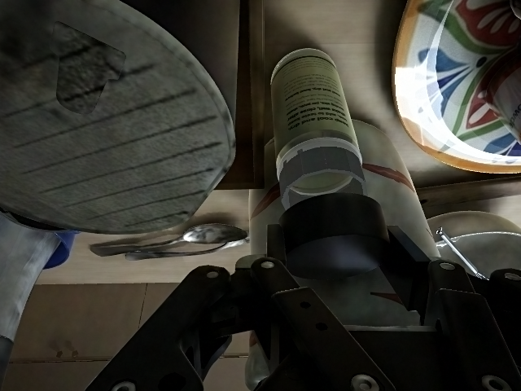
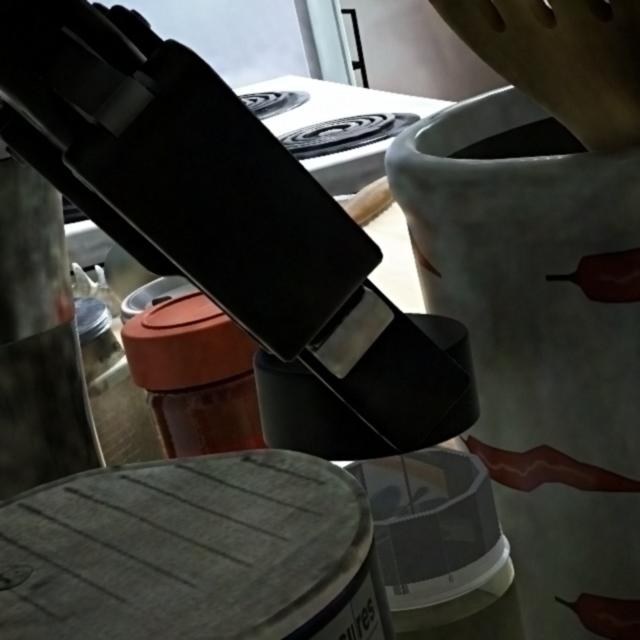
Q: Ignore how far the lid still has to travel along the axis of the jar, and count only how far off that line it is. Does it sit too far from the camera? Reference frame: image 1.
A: No.
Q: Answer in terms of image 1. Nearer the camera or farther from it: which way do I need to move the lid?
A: Farther from it.
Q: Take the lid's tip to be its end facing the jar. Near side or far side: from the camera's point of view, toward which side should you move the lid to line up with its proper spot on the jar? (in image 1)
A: Far side
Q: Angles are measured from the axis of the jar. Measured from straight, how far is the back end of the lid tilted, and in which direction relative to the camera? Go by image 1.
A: 4.2°, away from the camera
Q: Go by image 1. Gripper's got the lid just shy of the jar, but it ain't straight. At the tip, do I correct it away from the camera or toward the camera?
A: Away
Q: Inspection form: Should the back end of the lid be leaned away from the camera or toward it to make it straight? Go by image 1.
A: The back end should be leaned 4.2° toward the camera.
